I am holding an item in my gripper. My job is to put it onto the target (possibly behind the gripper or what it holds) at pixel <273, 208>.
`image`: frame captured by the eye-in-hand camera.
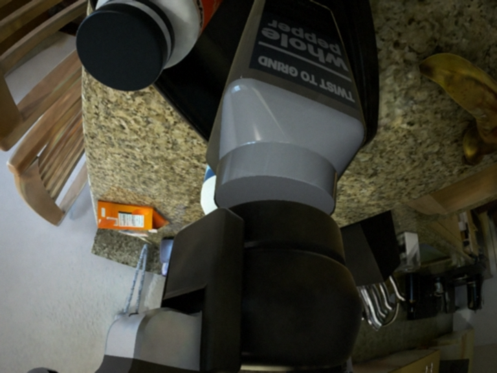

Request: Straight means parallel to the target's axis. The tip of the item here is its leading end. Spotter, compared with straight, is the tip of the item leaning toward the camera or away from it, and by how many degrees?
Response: Away from the camera, 14°
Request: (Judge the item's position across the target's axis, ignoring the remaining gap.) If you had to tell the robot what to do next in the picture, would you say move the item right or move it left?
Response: I'd say move it left.
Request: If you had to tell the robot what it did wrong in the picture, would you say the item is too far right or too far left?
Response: I'd say it's too far right.
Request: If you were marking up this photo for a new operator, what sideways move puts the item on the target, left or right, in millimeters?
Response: Left, 0.7 mm
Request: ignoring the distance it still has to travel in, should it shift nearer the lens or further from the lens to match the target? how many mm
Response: nearer the lens, 6.0 mm
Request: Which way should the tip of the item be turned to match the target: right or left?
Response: Right
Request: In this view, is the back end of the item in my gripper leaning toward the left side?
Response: No
